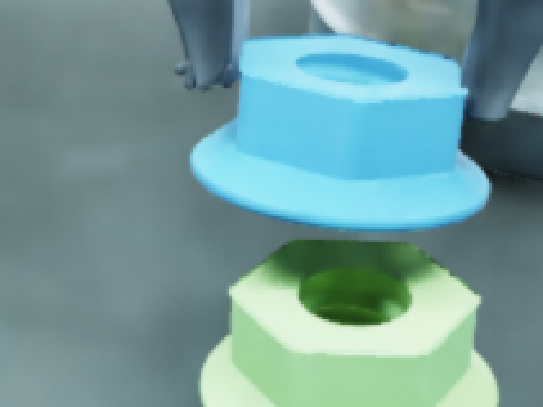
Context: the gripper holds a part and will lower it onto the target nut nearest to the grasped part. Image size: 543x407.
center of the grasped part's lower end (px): [339, 180]
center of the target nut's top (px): [354, 293]
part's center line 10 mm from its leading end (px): [349, 94]
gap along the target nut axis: 7.5 mm
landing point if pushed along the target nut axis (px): [336, 238]
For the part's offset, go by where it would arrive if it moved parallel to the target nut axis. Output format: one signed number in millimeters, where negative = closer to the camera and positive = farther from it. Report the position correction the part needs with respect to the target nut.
-12.8
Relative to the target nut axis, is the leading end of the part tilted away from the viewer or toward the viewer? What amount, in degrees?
toward, 7 degrees
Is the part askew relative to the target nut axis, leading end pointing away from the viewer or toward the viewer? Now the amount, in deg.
toward, 7 degrees
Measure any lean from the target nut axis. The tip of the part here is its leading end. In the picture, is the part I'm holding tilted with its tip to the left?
Yes
